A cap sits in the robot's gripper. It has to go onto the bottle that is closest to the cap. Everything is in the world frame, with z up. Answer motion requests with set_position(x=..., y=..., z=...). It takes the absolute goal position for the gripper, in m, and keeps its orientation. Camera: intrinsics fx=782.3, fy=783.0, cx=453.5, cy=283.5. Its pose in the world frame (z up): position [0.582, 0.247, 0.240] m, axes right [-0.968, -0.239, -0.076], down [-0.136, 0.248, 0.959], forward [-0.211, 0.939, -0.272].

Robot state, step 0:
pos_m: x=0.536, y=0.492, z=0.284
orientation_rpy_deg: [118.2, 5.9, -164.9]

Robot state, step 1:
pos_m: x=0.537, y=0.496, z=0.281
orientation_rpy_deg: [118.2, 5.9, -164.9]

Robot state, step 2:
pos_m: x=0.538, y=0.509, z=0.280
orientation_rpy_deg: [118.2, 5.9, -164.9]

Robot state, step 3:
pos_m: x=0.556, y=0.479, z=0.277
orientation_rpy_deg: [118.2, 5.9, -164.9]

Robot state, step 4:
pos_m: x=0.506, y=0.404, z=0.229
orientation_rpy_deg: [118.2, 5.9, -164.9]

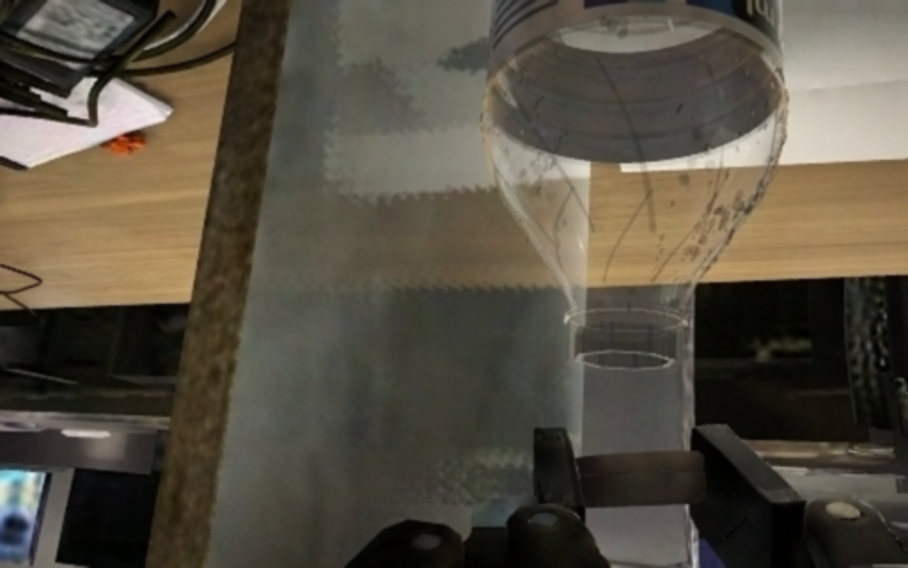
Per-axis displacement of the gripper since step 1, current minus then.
x=-0.031, y=-0.092, z=-0.052
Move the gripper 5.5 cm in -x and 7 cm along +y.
set_position(x=0.451, y=0.474, z=0.229)
